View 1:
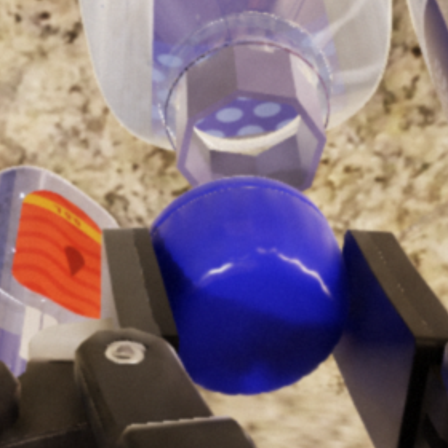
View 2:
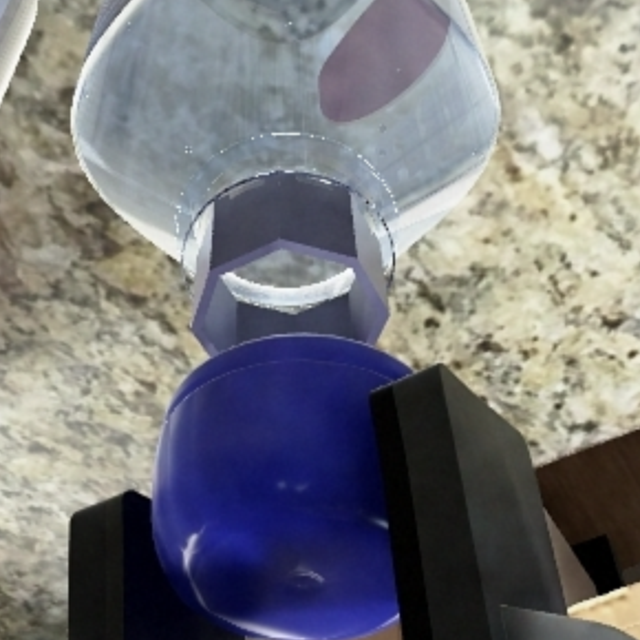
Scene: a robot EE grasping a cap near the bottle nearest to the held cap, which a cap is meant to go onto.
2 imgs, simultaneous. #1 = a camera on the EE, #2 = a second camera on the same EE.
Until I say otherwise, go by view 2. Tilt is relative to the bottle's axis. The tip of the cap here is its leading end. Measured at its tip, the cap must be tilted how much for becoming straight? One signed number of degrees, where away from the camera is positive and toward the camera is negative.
+6°
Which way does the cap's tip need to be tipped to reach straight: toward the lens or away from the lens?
Away from the lens, by 6°.
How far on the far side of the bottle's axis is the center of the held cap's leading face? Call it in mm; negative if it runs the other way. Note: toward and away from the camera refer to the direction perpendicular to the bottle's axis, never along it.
-4.8
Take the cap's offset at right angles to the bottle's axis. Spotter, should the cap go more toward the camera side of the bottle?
No
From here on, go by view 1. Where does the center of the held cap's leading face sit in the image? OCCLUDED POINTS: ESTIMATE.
(234, 253)
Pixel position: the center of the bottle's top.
(250, 154)
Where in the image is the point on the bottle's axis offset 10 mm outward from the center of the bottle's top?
(254, 187)
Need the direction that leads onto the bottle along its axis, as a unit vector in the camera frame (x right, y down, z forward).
[0.04, -0.66, 0.75]
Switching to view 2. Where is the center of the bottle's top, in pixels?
(289, 322)
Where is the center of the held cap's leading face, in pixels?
(304, 424)
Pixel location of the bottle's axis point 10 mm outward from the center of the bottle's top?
(290, 372)
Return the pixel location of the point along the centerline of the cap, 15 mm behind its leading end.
(302, 537)
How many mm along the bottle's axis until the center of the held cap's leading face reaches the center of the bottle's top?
24.4 mm
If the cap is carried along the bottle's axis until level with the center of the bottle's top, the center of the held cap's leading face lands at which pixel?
(299, 293)
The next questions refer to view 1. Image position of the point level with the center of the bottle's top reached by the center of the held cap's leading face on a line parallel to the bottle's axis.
(227, 168)
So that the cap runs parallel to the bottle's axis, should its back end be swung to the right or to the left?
left
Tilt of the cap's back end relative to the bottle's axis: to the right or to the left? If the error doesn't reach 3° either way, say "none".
right
